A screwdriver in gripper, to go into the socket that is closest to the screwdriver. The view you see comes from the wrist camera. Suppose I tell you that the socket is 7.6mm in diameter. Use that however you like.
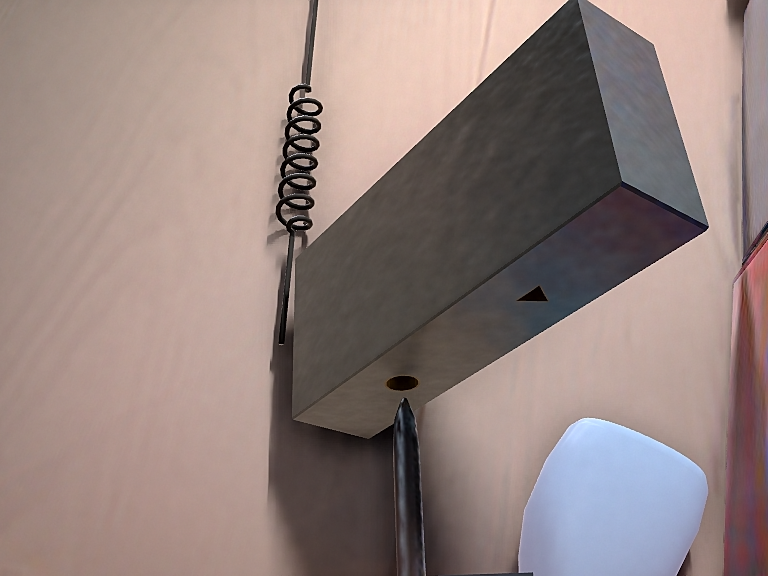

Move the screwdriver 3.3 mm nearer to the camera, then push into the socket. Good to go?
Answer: No. Swing the screwdriver's tail end 7.9 degrees further from the camera, pivoting on its leading end. Then make that move, and push it straight in.
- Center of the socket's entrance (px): (402, 383)
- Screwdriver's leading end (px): (404, 398)
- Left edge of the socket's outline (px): (386, 384)
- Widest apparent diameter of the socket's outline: 32 px
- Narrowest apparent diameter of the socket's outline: 15 px
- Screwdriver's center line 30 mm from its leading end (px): (409, 516)
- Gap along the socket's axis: 2.3 mm
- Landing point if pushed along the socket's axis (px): (403, 389)
